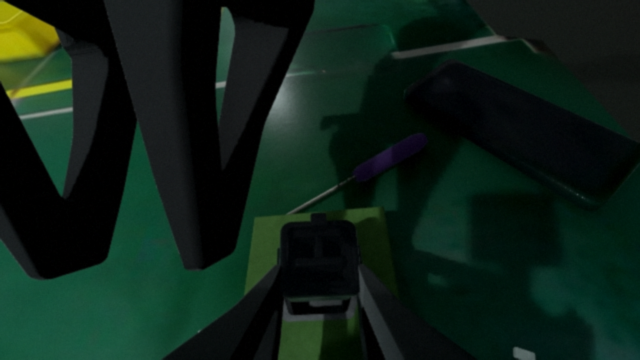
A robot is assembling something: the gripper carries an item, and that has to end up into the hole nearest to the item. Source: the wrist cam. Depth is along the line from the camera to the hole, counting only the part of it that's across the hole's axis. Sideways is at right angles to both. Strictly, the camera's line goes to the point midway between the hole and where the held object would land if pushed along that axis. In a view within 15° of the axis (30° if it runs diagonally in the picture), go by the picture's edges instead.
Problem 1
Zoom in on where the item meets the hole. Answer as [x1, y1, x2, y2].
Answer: [210, 190, 380, 360]
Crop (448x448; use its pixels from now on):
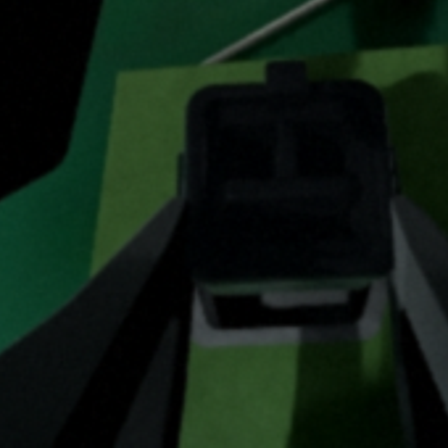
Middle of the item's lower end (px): (285, 210)
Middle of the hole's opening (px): (283, 247)
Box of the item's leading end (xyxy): [203, 133, 374, 297]
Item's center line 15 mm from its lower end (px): (287, 187)
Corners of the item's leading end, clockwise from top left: (204, 138), (359, 133), (374, 289), (203, 297)
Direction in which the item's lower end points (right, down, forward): [-0.03, 0.50, 0.86]
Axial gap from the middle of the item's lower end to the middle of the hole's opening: 22.0 mm
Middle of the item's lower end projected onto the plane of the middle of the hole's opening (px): (301, 248)
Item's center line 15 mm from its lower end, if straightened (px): (271, 177)
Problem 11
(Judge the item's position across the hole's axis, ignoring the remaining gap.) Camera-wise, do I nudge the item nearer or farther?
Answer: farther
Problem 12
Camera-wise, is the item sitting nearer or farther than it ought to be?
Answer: nearer
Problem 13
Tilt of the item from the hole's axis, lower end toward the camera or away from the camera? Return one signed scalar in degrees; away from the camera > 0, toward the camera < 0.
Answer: +10
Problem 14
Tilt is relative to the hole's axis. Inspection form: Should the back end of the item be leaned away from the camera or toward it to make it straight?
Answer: The back end should be leaned 10° away from the camera.
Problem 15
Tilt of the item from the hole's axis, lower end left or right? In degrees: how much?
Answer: 6° left
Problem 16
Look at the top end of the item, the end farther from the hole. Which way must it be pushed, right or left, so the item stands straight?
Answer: Left
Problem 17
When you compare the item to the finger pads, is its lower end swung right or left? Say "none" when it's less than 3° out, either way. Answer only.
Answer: none
